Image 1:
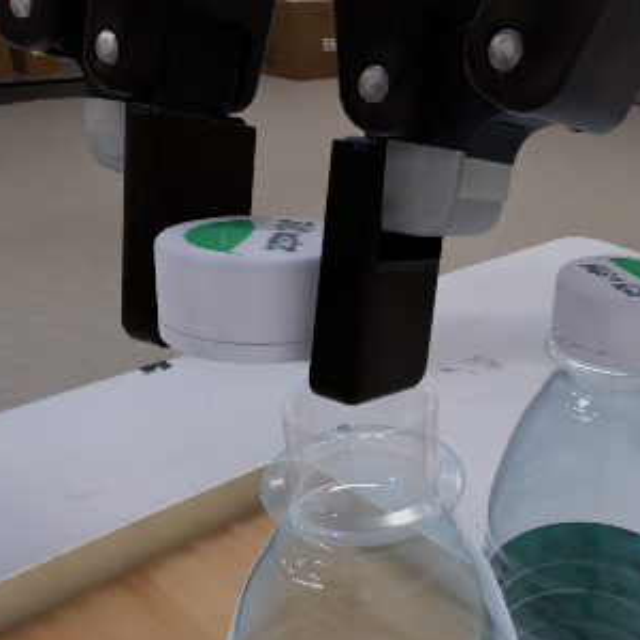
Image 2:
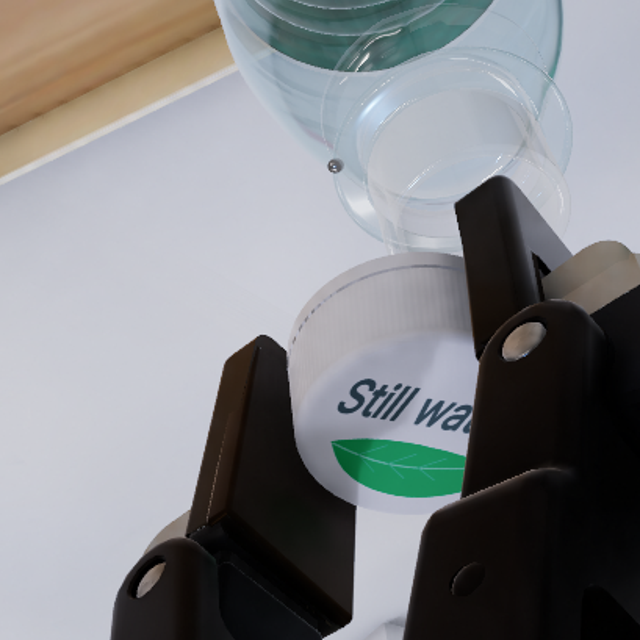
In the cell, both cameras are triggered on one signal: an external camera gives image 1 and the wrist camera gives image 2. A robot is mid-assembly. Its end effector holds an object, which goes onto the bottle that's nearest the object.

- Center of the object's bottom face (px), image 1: x=268, y=328
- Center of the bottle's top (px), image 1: x=361, y=398
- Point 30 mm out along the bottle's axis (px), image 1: x=352, y=218
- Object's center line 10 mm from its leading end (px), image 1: x=265, y=268
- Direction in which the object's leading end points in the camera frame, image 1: [-0.07, 0.91, 0.40]
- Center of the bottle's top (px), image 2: x=479, y=226
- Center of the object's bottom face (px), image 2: x=411, y=349
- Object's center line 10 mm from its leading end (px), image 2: x=420, y=402
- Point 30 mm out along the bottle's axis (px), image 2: x=540, y=390
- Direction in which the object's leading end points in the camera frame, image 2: [-0.07, -0.62, 0.78]
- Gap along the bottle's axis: 10 mm
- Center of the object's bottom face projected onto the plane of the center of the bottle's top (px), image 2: x=398, y=301
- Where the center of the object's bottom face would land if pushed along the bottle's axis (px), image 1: x=274, y=381

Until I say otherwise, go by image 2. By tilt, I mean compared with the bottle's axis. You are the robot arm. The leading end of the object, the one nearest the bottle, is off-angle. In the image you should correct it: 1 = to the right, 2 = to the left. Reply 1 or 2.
2

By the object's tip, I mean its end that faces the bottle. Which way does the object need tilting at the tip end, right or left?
Left

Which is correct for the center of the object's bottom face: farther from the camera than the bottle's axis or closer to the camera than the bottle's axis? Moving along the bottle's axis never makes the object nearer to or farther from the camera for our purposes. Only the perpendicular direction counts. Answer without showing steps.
Farther

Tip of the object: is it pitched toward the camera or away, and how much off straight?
Away, 5°

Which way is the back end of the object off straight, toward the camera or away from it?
Toward the camera, by 5°.
